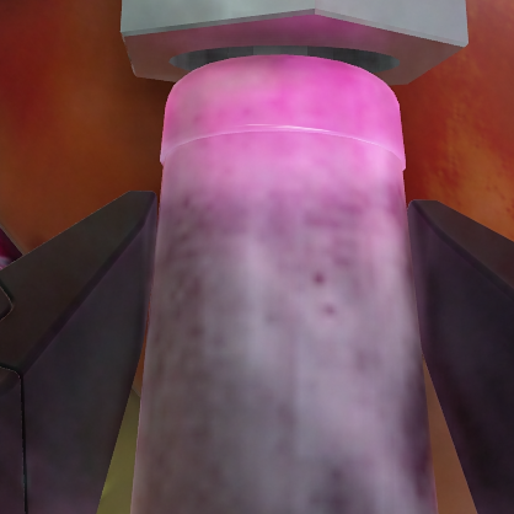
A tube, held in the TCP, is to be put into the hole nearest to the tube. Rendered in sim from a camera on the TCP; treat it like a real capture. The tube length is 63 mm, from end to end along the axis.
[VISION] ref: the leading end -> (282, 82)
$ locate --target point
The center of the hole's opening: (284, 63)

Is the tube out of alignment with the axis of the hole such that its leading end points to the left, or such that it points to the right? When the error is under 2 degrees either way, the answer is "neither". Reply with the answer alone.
neither
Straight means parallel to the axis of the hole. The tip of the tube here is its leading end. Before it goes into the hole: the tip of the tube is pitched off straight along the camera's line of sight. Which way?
Away from the lens
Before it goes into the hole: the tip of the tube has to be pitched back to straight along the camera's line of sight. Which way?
Toward the lens
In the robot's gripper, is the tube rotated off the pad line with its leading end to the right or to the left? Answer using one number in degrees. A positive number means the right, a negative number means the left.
0
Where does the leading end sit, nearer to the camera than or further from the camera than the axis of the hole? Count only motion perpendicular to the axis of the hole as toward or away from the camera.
nearer
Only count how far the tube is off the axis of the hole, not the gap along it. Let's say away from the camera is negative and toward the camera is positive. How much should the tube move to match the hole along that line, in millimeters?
-7.1 mm
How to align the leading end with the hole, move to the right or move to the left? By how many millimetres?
0.4 mm right
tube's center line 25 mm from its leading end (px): (283, 230)
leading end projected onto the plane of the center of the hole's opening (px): (282, 54)
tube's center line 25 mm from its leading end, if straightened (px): (282, 241)
